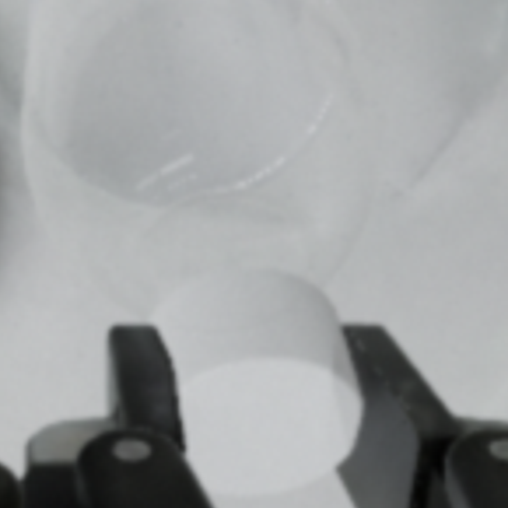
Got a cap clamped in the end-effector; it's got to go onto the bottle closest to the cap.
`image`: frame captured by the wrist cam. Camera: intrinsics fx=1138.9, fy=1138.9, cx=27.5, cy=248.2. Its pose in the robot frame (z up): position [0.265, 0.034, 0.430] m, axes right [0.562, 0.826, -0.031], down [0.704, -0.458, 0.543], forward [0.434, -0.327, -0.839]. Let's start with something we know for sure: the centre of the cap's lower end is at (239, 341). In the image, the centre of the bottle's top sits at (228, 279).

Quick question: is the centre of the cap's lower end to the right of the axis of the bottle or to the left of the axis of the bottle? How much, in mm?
0 mm
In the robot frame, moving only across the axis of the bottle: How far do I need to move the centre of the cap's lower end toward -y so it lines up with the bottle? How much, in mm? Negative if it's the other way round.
0
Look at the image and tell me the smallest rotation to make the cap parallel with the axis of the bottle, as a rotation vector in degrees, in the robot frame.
[-3, -8, 0]
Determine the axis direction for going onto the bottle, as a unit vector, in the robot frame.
[0.00, 0.00, -1.00]
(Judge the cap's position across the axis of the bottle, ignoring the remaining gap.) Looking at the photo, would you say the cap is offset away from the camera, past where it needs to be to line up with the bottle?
No
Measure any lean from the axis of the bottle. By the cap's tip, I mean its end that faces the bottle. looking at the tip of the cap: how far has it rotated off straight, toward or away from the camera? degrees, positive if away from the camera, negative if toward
-8°
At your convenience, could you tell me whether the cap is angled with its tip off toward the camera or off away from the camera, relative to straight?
Toward
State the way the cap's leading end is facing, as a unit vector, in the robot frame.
[-0.13, 0.05, -0.99]
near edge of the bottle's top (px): (211, 195)
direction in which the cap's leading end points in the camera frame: [0.00, -0.65, 0.76]
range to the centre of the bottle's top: 19.1 cm
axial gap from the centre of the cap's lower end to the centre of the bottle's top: 19 mm
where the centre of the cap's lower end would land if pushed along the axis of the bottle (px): (225, 271)
